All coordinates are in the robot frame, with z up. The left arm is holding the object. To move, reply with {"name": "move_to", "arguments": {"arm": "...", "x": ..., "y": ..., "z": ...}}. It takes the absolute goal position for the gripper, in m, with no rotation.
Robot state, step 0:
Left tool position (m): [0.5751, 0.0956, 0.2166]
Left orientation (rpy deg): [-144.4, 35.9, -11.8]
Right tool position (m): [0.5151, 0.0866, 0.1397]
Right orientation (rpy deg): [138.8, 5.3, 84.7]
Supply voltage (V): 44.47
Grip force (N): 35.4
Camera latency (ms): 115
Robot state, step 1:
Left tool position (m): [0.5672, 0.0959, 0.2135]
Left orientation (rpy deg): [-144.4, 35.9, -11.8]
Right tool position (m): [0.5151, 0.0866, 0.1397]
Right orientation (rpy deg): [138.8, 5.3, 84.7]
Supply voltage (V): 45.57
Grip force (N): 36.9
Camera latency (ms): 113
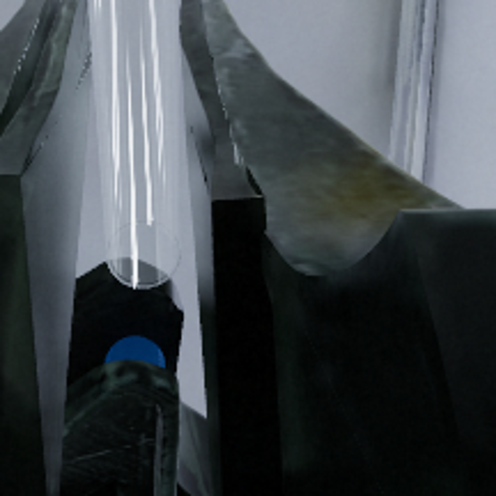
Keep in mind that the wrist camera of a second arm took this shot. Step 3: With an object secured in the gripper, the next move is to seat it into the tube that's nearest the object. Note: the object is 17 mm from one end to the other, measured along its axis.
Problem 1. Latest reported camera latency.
113 ms
